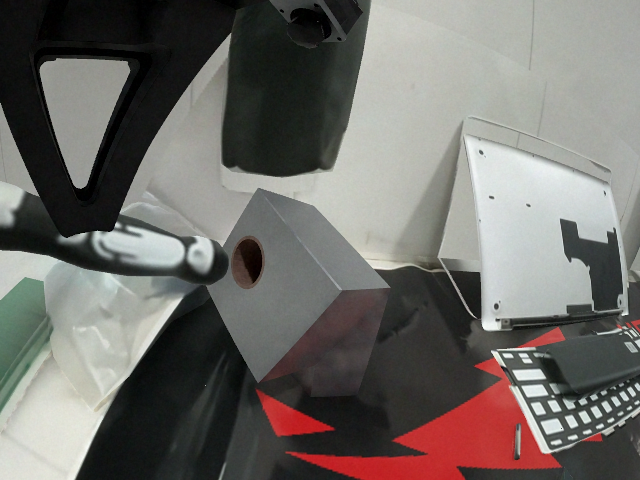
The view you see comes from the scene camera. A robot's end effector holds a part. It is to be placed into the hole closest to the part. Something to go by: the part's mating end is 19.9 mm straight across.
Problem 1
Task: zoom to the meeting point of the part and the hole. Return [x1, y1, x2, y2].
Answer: [50, 170, 320, 440]
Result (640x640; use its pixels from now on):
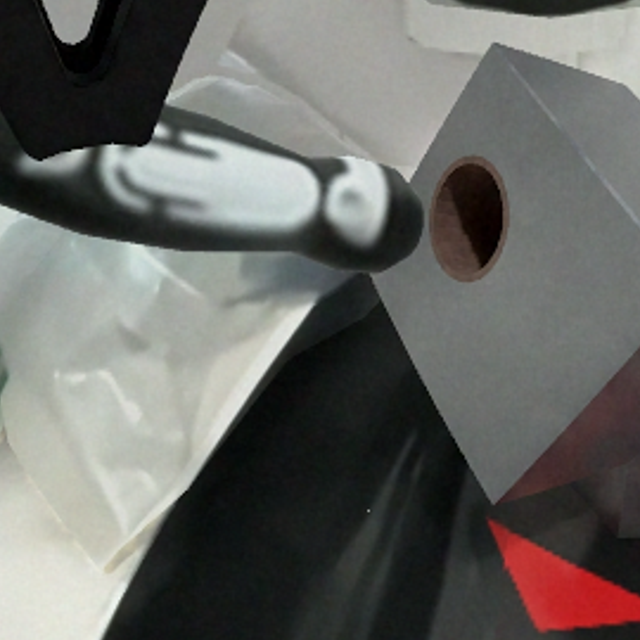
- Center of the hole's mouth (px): (466, 218)
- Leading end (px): (400, 223)
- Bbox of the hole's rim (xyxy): [433, 163, 503, 274]
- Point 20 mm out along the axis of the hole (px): (382, 211)
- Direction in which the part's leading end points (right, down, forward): [0.55, 0.20, 0.81]
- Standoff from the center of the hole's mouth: 15 mm
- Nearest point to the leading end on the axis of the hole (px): (404, 213)
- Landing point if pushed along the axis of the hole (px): (462, 228)

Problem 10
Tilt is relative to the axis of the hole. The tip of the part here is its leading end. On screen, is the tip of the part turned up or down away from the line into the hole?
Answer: down

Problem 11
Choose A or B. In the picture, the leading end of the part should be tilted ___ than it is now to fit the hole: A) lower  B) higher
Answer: B

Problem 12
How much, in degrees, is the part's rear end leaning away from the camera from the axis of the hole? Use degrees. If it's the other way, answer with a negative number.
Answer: -3

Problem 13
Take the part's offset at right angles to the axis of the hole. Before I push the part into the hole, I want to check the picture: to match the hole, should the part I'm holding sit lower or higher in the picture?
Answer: higher

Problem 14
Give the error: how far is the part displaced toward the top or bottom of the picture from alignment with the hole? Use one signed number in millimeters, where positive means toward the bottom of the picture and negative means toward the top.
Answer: +2 mm
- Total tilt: 6°
